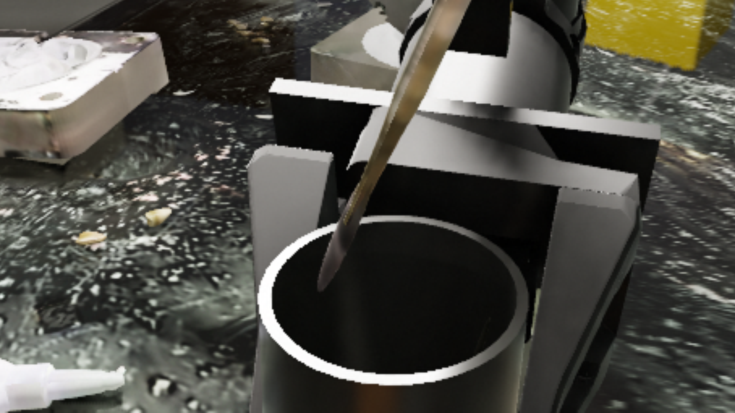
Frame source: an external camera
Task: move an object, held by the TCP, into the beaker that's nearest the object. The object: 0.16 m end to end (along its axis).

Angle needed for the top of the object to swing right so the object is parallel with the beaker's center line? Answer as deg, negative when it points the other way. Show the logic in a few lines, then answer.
Leading end at (317, 290)
50 mm back along its center line: (427, 50)
If it were straight, that would be at (314, 7)
The difference has a component of 112.6 px right
At about 7.17 px/mm, that's 112.6 / 7.17 = 15.7 mm
Its top leans asin(15.7 / 50) = 18° that way, so its leading end points left
Answer: -18
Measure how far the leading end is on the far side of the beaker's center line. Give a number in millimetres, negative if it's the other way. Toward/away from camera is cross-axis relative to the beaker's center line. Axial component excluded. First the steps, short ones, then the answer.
Leading end at (317, 290), beaker at (396, 288)
Gap along the axis ≈ 0.5 mm
Pushed straight in, it lands at (317, 292)
Its miss has a component of 3.3 px to the near side
Scale that way ≈ 3.66 px/mm
Offset = 3.3 / 3.66 = 0.9 mm
Answer: -0.9
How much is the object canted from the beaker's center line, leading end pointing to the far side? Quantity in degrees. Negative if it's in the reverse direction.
9
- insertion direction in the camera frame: [-0.08, 0.90, 0.44]
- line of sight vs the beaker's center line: 52°
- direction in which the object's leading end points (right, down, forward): [-0.41, 0.77, 0.49]
